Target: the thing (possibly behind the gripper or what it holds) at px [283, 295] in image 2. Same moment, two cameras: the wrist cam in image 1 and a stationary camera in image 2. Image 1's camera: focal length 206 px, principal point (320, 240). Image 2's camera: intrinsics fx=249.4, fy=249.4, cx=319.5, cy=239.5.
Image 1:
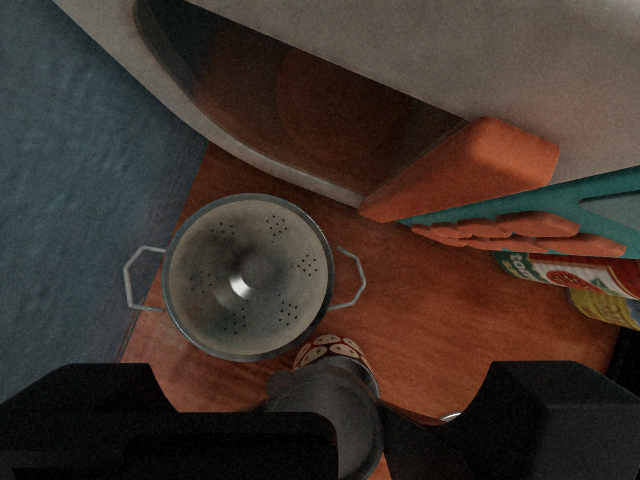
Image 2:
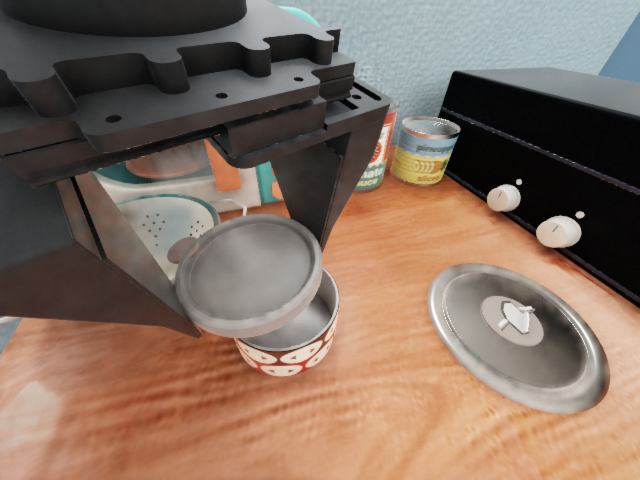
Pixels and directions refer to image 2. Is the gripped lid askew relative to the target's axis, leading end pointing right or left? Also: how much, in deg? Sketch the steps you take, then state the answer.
Leading end at (254, 271)
10 mm back along its center line: (249, 258)
If it were straight, that would be at (250, 257)
The difference has a component of 1.4 px left
At about 2.25 px/mm, that's 1.4 / 2.25 = 0.6 mm
Its rear end leans asin(0.6 / 10) = 3° that way, so its leading end points right
So: Right, 3°
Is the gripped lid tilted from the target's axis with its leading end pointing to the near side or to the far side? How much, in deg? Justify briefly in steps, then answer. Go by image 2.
If it were straight, the gripped lid would be seen about 42° from end-on
It's seen about 40° from end-on
Its rear end leans 42 - 40 = 2° to the near side, so its leading end points to the far side
So: Far side, 2°
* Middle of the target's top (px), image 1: (335, 400)
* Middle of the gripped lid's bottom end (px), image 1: (321, 421)
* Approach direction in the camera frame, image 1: [-0.05, 0.00, 1.00]
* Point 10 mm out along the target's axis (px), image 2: (281, 284)
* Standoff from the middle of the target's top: 22.4 mm
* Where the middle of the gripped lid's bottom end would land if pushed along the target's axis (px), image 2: (260, 297)
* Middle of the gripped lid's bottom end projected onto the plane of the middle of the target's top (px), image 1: (319, 392)
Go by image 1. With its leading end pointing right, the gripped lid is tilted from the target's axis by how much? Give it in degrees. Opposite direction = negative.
4
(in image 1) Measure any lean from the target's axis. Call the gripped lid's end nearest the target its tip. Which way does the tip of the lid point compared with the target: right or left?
Right
